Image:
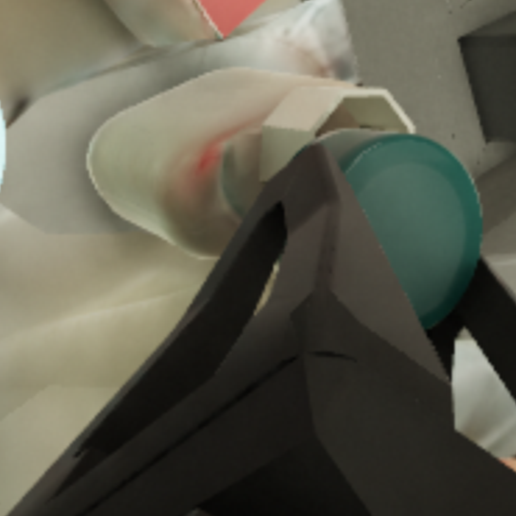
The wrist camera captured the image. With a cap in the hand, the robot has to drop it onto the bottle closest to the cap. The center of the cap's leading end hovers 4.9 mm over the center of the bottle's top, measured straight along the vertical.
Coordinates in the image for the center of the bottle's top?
(363, 156)
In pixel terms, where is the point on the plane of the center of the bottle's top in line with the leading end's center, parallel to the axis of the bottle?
(334, 216)
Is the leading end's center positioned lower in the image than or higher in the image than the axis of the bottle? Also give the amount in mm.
Lower, 12.6 mm
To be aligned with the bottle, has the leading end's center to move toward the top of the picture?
Yes
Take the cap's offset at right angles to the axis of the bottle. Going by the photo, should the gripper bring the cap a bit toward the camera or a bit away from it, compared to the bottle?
A bit away from the camera, 4.6 mm.
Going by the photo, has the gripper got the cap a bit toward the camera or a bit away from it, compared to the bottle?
A bit toward the camera, 4.6 mm.
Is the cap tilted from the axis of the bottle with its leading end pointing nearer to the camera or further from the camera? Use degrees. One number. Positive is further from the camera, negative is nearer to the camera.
8.1
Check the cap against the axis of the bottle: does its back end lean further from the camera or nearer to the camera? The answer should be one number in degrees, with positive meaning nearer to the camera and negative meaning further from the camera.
8.1
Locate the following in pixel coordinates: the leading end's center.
(348, 219)
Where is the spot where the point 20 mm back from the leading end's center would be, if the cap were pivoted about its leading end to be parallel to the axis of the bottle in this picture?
(414, 234)
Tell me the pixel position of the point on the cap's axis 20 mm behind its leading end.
(401, 234)
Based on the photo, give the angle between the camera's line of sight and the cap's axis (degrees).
29.8°
